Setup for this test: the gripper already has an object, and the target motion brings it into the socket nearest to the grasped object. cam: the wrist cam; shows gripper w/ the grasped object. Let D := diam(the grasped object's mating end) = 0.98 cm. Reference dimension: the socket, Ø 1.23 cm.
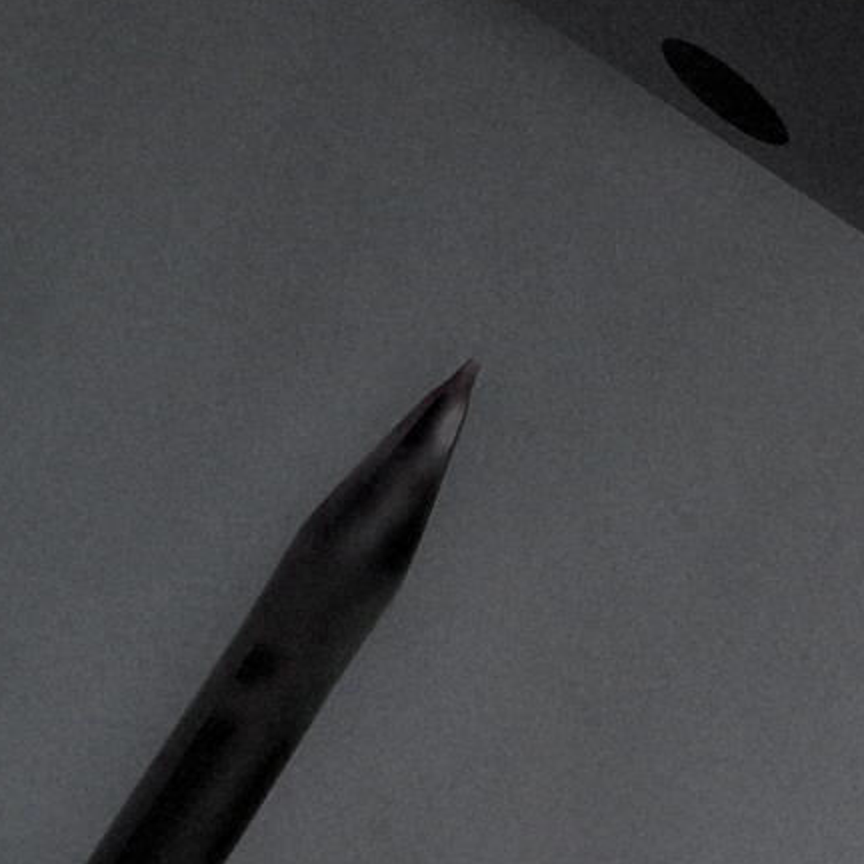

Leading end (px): [476, 360]
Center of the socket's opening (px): [723, 92]
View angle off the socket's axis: 74.9°
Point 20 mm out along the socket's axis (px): [550, 289]
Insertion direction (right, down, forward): [0.65, -0.75, -0.13]
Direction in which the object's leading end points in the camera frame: [0.53, -0.84, -0.12]
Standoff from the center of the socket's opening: 28 mm
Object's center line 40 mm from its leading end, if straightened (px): [166, 712]
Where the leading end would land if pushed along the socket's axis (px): [709, 94]

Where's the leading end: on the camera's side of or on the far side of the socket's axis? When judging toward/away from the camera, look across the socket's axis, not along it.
Far side

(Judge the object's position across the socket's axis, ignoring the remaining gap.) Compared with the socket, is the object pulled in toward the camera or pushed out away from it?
Pushed out

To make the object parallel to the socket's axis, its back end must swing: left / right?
Left

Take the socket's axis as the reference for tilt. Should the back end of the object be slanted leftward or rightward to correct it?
It should be slanted leftward.
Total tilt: 8.5°
